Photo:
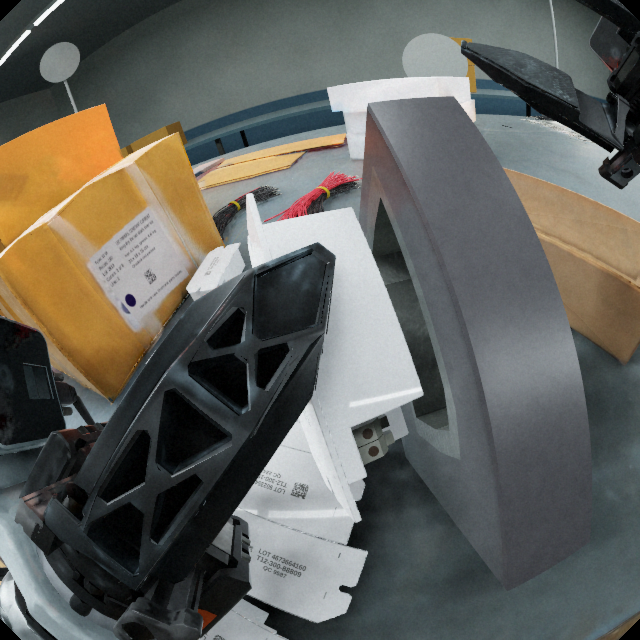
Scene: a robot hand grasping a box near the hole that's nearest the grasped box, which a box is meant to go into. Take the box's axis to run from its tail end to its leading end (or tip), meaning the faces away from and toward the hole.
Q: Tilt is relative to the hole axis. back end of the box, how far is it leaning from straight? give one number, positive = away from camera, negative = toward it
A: -16.3°
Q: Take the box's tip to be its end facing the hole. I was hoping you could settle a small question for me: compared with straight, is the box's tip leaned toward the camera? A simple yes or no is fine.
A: No
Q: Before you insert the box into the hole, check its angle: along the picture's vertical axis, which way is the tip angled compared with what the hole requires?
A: Up
